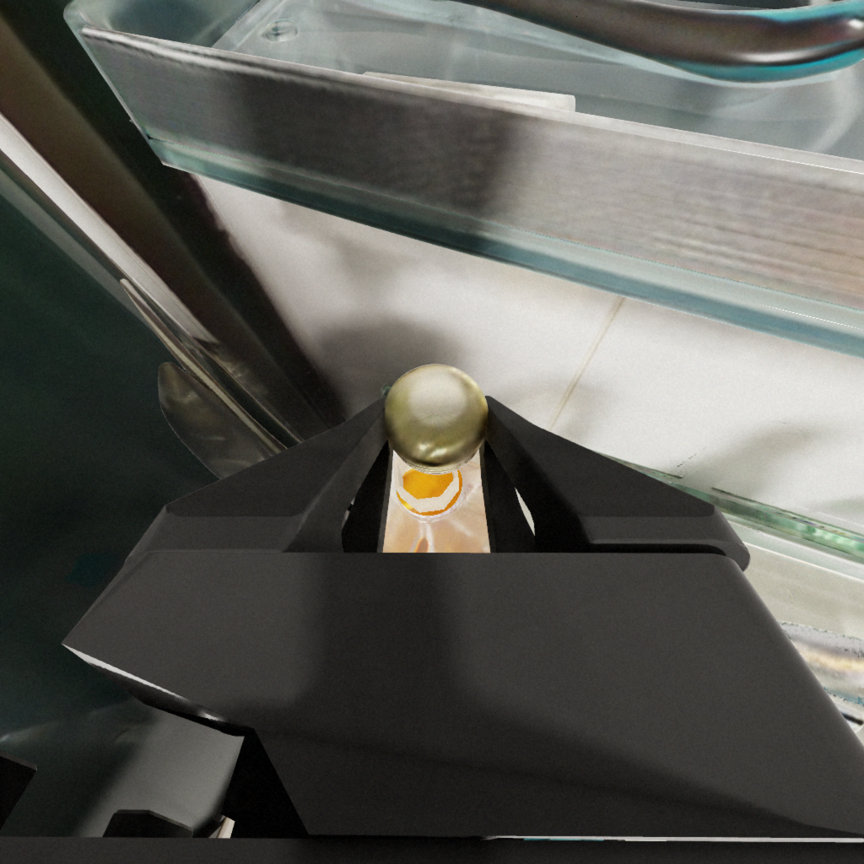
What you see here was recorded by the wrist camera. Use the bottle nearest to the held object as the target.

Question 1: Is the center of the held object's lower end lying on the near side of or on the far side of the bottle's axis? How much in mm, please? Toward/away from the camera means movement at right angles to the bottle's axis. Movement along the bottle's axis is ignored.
6.4 mm to the far side
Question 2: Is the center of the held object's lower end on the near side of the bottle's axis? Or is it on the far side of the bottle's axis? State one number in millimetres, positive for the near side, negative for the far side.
-6.4
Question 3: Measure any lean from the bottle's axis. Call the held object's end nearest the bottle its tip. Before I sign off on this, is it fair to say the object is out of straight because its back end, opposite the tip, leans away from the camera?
No
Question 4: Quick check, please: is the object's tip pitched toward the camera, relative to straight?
No
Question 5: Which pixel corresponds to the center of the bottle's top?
(425, 470)
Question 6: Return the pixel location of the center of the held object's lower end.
(436, 427)
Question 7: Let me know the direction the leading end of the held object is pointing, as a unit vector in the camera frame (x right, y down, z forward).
[0.00, 0.16, 0.99]
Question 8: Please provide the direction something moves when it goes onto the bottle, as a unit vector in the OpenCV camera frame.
[0.06, 0.40, 0.92]
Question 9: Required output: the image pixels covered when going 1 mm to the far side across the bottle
2.8
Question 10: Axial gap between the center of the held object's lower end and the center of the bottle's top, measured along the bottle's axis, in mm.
19.4 mm
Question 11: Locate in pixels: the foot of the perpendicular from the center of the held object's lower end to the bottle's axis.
(420, 450)
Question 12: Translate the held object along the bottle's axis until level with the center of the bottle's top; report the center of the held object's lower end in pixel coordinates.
(439, 450)
